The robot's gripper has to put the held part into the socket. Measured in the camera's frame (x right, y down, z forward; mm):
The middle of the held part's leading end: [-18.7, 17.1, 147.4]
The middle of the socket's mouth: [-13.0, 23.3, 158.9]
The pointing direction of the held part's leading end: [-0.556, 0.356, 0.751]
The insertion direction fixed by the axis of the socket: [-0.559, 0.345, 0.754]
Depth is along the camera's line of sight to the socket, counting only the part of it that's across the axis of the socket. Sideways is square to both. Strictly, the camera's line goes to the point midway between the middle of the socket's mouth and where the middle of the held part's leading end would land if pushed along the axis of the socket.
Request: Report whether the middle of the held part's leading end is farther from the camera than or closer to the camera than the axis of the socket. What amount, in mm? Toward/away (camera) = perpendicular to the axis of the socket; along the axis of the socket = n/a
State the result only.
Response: 9.6 mm closer
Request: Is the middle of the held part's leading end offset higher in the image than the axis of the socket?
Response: Yes
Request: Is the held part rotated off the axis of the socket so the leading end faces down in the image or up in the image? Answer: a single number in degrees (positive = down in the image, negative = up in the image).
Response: +1
